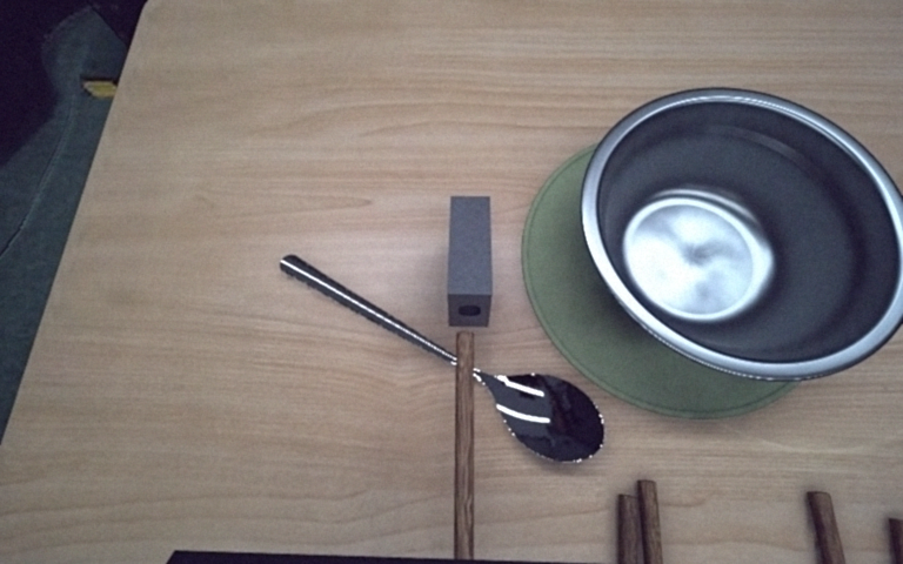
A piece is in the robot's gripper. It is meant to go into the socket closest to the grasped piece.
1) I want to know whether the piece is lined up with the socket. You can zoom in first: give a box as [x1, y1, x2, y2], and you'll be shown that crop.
[430, 270, 550, 390]
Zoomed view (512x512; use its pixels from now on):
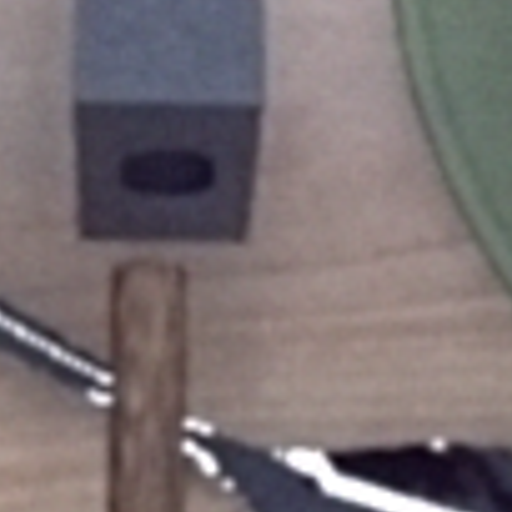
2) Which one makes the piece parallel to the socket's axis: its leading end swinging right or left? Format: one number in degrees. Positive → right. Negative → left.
0
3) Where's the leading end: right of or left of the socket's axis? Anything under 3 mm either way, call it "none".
none
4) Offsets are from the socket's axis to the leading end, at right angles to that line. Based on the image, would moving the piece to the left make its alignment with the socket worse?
Yes
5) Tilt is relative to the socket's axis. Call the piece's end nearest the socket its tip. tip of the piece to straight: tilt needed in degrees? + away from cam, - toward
+6°
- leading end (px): (148, 269)
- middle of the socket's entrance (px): (166, 173)
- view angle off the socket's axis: 61°
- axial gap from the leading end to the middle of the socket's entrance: 10.5 mm
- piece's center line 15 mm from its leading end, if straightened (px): (146, 418)
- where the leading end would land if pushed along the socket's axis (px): (149, 172)
